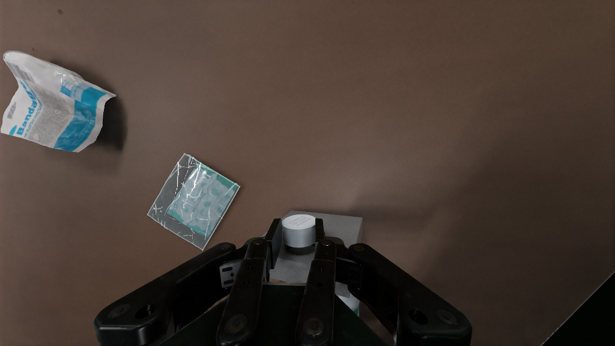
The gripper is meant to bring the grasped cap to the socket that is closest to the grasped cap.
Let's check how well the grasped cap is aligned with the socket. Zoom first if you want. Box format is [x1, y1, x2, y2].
[240, 200, 340, 300]
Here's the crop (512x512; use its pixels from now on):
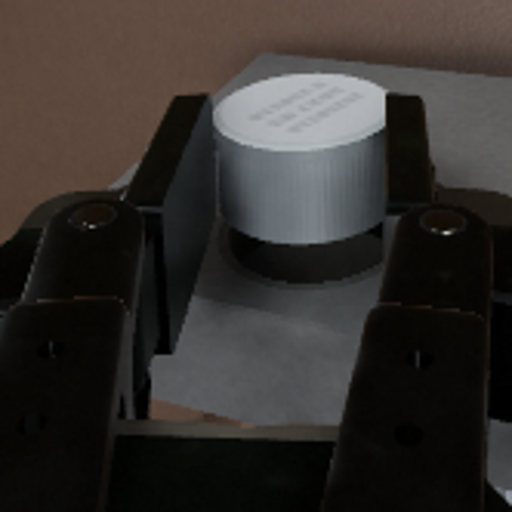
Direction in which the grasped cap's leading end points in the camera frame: [0.04, 0.99, 0.16]

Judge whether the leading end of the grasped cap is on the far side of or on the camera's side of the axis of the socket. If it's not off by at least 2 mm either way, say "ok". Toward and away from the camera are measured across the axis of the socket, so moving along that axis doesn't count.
Camera's side

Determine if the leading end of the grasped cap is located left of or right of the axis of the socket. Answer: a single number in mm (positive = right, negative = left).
-0.7
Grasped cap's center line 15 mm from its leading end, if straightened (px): [304, 111]

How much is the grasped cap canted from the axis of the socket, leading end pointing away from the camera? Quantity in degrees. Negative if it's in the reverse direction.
-2.3

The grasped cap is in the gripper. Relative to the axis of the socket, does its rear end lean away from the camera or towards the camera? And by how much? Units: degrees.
Away, 2.3 degrees
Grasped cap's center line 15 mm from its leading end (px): [305, 109]
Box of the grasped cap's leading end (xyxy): [220, 154, 399, 244]
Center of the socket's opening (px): [316, 228]
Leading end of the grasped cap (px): [310, 195]
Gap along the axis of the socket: 10.1 mm
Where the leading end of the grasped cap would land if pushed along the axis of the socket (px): [313, 249]
